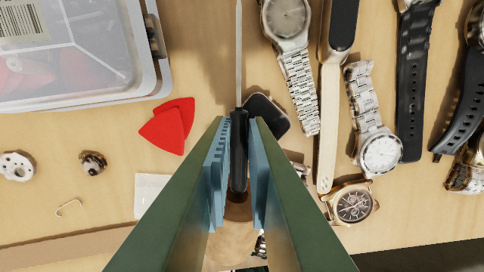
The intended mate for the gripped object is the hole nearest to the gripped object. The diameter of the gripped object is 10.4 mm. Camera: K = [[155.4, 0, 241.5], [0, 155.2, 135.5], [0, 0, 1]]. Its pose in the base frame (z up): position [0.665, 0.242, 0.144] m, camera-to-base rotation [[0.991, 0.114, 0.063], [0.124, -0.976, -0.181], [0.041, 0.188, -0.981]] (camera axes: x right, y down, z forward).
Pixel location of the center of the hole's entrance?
(236, 193)

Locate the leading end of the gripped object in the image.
(238, 189)

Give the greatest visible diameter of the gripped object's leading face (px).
16

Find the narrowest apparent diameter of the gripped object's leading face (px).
11

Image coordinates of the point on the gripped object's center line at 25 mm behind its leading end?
(238, 152)

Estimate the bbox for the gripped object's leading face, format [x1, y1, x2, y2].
[230, 184, 246, 195]

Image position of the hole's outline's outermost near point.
(234, 203)

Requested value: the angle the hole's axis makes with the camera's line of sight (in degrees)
47

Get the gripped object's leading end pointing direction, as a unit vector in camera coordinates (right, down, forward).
[-0.01, 0.92, 0.39]

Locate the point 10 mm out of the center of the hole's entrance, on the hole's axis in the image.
(239, 180)

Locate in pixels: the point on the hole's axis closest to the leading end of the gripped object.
(237, 189)

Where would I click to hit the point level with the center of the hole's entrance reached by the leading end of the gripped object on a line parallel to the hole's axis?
(237, 193)

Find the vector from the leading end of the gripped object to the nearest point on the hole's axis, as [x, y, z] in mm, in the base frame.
[-0.6, -0.1, 0.4]

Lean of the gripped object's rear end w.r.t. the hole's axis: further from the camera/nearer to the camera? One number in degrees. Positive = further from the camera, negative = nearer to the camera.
-1

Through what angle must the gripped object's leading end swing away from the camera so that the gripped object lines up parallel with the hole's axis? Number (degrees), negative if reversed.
-1

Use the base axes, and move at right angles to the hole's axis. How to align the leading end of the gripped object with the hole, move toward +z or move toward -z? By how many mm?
0.4 mm +z

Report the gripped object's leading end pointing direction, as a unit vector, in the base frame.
[0.12, -0.97, -0.21]

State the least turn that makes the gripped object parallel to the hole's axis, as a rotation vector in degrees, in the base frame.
[0, 2, -10]

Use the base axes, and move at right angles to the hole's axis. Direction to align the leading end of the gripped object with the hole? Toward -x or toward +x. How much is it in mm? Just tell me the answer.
0.6 mm -x

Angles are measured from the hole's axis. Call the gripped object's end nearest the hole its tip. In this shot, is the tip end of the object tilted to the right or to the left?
It's tilted to the right.
